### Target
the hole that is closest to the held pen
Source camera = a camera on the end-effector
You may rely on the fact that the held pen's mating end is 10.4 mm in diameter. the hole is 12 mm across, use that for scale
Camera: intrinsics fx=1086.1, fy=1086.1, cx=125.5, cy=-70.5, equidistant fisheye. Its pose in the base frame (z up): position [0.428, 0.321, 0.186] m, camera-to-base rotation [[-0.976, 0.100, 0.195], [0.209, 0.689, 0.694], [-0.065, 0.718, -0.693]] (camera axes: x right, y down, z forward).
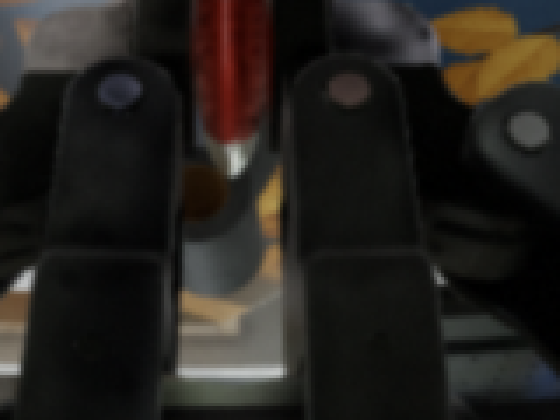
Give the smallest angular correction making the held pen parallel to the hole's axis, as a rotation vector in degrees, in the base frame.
[-1, 0, 8]

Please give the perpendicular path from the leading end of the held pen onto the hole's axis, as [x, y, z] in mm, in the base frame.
[8.2, 0.0, -2.0]

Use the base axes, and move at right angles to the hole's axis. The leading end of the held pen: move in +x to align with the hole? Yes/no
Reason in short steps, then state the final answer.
Move right ≈ -7.4 mm, along [-0.97, 0.00, -0.25]
Move away from the camera ≈ 4.0 mm, along [0.25, 0.00, -0.97]
x: -7.4 × -0.97 + 4.0 × 0.25 = 8.2 mm
Answer: yes

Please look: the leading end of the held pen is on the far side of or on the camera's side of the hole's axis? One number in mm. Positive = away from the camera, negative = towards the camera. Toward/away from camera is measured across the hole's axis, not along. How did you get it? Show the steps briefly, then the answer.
Leading end at (230,168), hole at (195,192)
Gap along the axis ≈ 11.1 mm
Pushed straight in, it lands at (238,199)
Its miss has a component of 18.0 px towards the camera
Scale that way ≈ 4.45 px/mm
Offset = 18.0 / 4.45 = 4.0 mm
Answer: -4.0

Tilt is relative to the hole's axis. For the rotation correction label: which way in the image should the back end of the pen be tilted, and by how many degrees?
Left, 8°

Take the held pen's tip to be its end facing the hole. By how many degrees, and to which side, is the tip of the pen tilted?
8° to the left

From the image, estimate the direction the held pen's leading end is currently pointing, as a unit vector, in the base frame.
[0.14, 0.99, 0.03]

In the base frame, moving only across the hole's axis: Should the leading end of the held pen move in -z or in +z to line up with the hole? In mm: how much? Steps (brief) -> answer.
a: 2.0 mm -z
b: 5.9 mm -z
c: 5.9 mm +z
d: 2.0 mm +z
Move right ≈ -7.4 mm, along [-0.97, 0.00, -0.25]
Move away from the camera ≈ 4.0 mm, along [0.25, 0.00, -0.97]
z: -7.4 × -0.25 + 4.0 × -0.97 = -2.0 mm
Answer: a
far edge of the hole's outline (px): (189,167)
